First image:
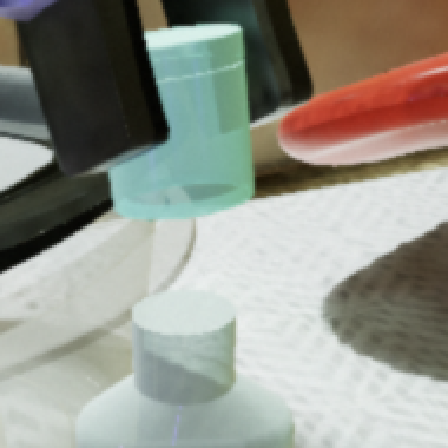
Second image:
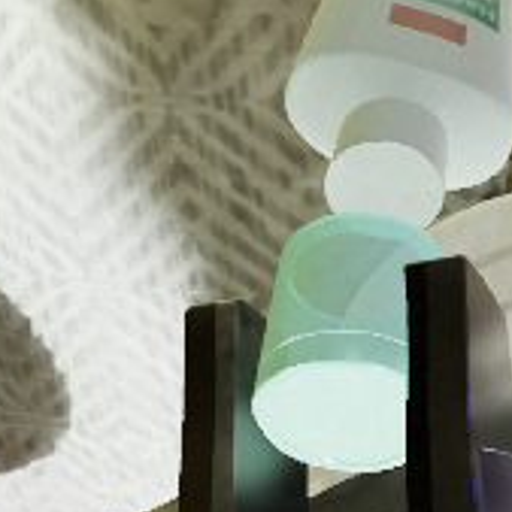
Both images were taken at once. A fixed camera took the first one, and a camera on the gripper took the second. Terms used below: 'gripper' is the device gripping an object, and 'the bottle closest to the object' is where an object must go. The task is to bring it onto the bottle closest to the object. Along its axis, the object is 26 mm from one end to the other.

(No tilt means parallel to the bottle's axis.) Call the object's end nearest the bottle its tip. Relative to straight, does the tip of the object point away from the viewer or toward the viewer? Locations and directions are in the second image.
toward
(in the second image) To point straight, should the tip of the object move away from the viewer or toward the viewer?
away
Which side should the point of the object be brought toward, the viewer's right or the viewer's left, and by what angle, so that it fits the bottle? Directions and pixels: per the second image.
The viewer's right, 4°
